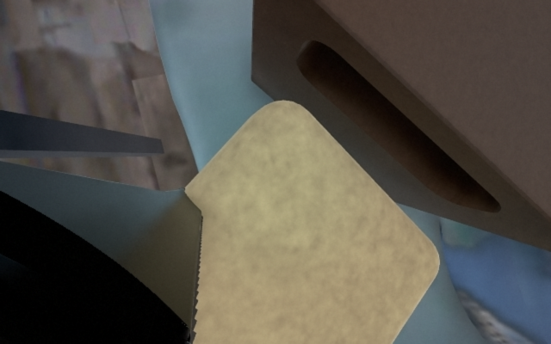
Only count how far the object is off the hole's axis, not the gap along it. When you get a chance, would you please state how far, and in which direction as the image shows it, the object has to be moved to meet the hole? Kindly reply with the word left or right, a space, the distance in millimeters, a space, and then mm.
left 0.9 mm

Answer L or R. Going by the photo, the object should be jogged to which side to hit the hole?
L

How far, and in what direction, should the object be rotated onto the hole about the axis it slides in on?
8 degrees counterclockwise

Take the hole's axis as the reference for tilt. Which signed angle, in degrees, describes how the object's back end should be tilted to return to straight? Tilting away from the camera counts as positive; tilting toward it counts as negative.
+10°

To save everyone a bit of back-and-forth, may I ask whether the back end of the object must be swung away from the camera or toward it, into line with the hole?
Away
